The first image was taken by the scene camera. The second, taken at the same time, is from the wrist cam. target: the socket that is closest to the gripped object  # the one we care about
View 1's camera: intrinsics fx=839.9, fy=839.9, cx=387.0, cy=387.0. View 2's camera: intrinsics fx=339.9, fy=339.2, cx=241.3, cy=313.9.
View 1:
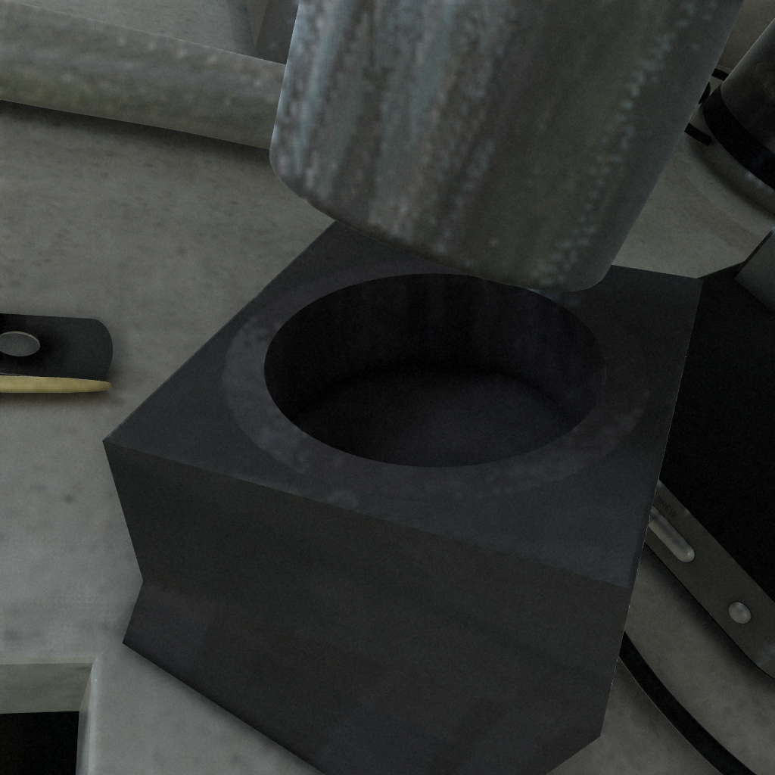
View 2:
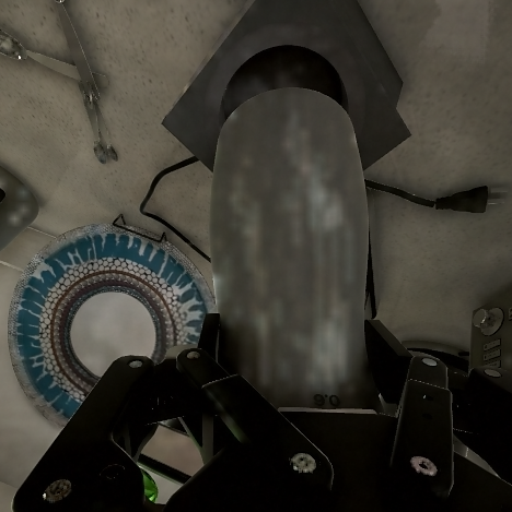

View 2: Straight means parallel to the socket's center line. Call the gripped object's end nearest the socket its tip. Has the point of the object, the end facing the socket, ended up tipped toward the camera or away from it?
Toward the camera
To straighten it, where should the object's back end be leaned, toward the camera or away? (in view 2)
It should be leaned toward the camera.
